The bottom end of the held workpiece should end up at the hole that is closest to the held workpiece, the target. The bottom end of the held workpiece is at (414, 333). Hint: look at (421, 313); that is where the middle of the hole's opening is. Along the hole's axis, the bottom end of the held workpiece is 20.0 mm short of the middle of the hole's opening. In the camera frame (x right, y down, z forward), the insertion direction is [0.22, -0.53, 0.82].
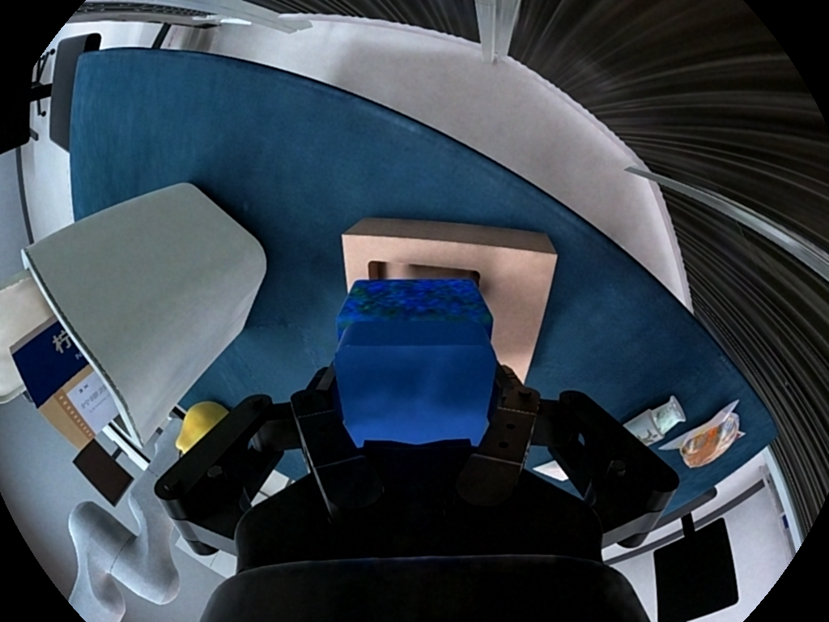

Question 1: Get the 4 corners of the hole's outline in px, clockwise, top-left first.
(367, 260), (481, 271), (469, 361), (374, 347)

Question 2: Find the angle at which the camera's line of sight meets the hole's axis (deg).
34.8

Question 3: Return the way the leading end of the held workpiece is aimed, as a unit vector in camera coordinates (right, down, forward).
[-0.01, -0.43, 0.90]

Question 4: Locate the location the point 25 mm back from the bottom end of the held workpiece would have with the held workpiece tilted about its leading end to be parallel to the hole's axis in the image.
(403, 362)

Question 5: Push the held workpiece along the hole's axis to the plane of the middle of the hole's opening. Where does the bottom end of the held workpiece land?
(421, 314)

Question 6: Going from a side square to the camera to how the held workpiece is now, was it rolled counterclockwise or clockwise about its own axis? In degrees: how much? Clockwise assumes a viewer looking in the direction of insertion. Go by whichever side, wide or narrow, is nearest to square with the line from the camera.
0.6° clockwise

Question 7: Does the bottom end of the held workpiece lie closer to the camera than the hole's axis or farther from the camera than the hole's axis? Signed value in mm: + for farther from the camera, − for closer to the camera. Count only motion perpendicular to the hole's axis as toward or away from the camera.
+0.3

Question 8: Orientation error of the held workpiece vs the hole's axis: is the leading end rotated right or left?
left

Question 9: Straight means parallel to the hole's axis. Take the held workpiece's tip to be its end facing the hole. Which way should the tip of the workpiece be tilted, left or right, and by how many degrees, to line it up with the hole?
Right, 10.4 degrees

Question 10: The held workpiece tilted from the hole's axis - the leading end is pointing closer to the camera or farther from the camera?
farther

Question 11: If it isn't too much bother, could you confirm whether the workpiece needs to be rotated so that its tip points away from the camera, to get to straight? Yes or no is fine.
No

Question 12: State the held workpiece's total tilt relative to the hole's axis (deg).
15.1
